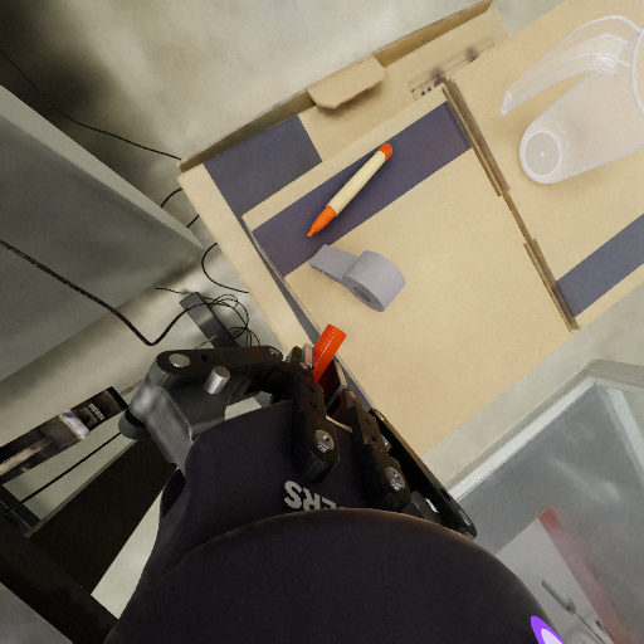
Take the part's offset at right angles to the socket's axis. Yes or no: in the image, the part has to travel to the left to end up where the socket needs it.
Yes
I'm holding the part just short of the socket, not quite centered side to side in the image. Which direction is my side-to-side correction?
Leftward.
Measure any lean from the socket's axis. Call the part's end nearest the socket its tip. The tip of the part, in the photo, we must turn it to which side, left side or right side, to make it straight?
right
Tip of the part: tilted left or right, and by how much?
Left by 9°
